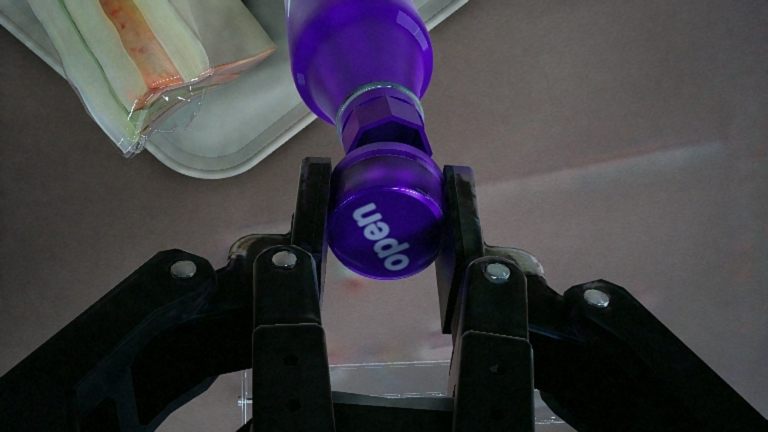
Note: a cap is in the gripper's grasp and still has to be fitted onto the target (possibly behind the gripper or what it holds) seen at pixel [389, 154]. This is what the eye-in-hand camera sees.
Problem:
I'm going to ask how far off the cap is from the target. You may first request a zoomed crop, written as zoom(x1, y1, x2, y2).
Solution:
zoom(260, 20, 500, 260)
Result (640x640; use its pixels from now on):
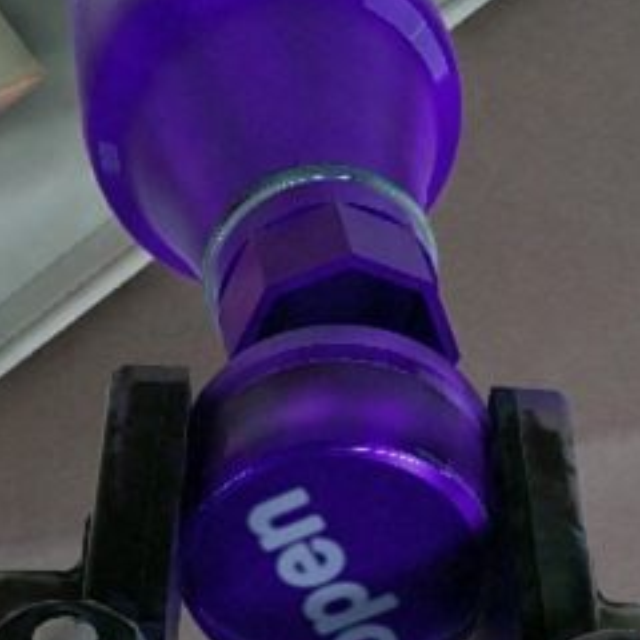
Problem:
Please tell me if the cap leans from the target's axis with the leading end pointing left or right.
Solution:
right
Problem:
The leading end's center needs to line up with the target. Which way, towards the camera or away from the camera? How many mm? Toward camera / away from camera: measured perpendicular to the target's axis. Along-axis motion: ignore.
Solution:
away, 4.1 mm
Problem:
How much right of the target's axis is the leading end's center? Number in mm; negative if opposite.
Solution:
-3.4
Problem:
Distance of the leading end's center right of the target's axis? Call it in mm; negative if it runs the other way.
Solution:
-3.4
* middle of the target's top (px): [346, 359]
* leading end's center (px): [339, 463]
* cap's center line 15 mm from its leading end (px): [337, 559]
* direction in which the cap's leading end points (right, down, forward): [0.01, -0.58, 0.82]
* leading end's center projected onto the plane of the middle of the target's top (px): [305, 334]
